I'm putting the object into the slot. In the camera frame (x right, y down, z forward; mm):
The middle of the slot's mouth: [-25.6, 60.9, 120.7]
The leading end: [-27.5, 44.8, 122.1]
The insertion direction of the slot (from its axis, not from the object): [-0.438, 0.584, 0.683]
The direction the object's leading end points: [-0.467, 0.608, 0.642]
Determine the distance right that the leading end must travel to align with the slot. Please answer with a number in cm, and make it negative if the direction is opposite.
0.6
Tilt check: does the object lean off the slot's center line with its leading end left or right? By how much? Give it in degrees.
left, 2 degrees
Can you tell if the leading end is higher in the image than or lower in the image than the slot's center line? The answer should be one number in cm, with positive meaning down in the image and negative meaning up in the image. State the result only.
-1.3
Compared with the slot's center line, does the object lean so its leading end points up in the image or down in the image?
down
